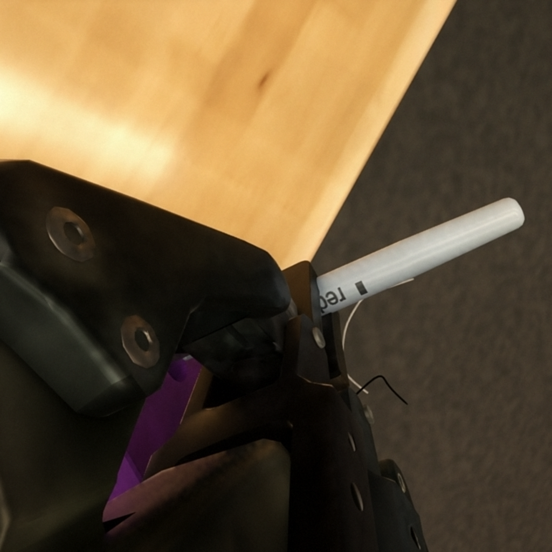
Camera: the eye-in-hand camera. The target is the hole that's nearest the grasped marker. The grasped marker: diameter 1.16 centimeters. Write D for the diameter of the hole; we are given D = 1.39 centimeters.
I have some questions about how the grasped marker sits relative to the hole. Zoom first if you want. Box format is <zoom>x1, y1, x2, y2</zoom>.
<zoom>140, 320, 240, 420</zoom>
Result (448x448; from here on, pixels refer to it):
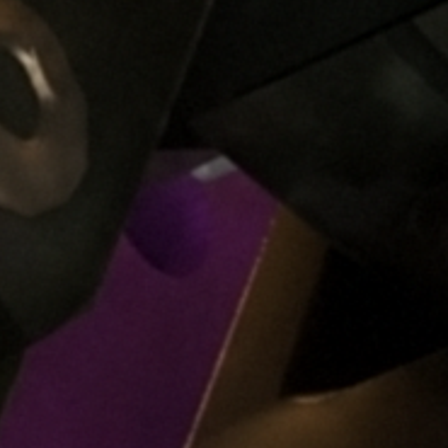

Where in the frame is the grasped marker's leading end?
(192,168)

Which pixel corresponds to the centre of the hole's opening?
(155,187)

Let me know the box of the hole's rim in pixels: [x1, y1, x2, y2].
[96, 99, 210, 277]

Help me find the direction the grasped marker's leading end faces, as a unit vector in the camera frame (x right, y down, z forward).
[-0.86, 0.41, 0.31]

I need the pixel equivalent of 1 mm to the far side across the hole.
6.8

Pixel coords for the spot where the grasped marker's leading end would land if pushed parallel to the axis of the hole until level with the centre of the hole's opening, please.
(171,178)

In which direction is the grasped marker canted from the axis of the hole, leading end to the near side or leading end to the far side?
Far side

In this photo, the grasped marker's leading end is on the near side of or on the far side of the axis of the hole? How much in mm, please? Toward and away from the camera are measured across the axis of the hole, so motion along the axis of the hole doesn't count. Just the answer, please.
2.8 mm to the far side

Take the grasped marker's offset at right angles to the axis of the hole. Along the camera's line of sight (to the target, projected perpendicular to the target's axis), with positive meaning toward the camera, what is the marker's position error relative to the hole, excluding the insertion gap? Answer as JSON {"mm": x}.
{"mm": -2.8}
